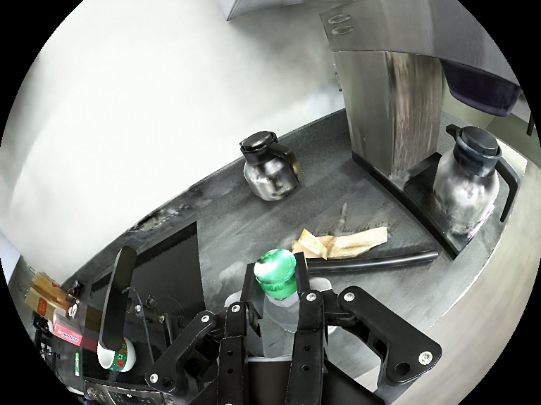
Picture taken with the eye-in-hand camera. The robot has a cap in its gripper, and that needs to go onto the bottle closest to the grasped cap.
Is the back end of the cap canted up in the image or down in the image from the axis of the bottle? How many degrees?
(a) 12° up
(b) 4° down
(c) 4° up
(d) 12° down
a

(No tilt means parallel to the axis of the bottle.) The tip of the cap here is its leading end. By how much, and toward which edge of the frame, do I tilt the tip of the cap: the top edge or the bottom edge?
12° toward the top edge

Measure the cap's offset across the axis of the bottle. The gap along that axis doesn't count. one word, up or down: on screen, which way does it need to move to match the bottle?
down

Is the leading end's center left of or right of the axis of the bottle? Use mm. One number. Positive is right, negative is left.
4.4

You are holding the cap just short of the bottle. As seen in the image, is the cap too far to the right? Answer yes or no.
Yes

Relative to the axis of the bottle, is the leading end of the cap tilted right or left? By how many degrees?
left, 2°

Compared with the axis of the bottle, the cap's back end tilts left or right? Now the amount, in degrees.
right, 2°
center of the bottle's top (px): (279, 288)
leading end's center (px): (281, 280)
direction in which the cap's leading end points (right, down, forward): [0.31, 0.80, 0.51]
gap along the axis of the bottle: 7.9 mm
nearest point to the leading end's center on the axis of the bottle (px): (276, 284)
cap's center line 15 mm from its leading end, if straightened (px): (275, 273)
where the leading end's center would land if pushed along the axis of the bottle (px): (284, 284)
